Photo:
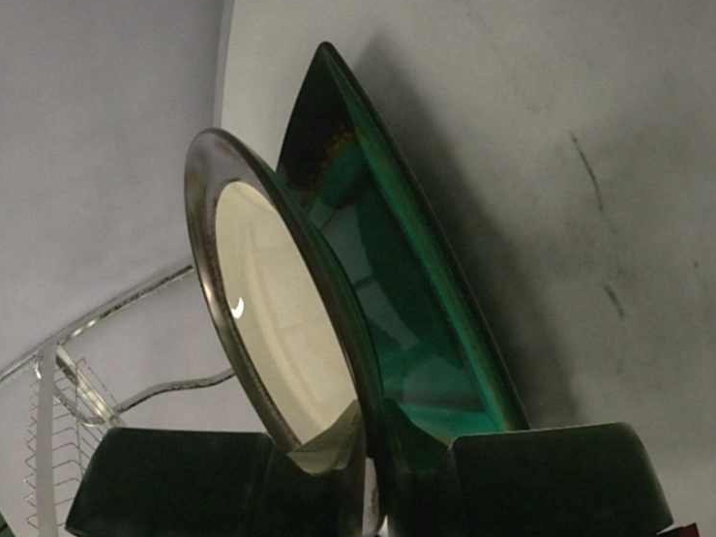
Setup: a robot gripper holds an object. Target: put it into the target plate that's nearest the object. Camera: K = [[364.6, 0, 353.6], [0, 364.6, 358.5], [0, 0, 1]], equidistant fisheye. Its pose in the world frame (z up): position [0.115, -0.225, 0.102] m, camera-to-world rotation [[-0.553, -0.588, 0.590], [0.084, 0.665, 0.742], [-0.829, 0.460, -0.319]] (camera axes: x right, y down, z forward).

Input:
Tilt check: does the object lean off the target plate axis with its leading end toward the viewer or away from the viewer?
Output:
Away
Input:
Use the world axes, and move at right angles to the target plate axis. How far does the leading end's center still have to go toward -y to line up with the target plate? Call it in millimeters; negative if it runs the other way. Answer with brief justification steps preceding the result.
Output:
Move toward the bottom of the picture ≈ 16.2 mm, along [-0.71, 0.70, 0.00]
Move away from the viewer ≈ -6.1 mm, along [0.70, 0.71, 0.00]
y: 16.2 × 0.7 + -6.1 × 0.71 = 7.0 mm
=> -7.0
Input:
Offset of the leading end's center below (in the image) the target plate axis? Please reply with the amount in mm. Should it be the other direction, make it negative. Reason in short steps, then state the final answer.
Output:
Leading end at [302, 328], target plate at [361, 330]
Gap along the axis ≈ 28.6 mm
Pushed straight in, it lands at [345, 306]
Its miss has a component of 28.2 px toward the top of the picture
Scale that way ≈ 1.74 px/mm
Offset = 28.2 / 1.74 = 16.2 mm
=> -16.2
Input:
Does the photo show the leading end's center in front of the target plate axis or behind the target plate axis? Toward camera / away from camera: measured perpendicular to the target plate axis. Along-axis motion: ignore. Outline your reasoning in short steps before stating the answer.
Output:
Leading end at [302, 328], target plate at [361, 330]
Gap along the axis ≈ 28.6 mm
Pushed straight in, it lands at [345, 306]
Its miss has a component of 3.9 px away from the viewer
Scale that way ≈ 0.64 px/mm
Offset = 3.9 / 0.64 = 6.1 mm
=> Behind
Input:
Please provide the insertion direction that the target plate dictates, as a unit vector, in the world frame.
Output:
[0.00, 0.00, -1.00]
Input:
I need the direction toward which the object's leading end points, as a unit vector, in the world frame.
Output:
[0.03, 0.11, -0.99]
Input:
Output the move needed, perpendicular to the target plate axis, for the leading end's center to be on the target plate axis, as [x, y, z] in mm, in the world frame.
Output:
[-15.8, 7.1, 0.0]
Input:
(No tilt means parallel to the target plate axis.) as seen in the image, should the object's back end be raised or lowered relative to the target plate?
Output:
it should be lowered.
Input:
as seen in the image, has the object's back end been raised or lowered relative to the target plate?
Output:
it's been raised.
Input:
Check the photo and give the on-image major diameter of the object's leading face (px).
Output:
264 px
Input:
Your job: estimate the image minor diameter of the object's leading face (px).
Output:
97 px
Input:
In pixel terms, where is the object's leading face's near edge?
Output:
[358, 293]
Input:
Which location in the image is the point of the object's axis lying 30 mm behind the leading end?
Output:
[253, 349]
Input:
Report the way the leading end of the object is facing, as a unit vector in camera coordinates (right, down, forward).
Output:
[0.82, -0.40, 0.42]
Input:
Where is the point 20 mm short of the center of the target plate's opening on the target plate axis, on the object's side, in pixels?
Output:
[331, 345]
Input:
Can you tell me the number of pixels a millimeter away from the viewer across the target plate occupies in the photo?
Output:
0.7
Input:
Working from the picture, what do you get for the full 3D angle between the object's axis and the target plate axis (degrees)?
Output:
7°
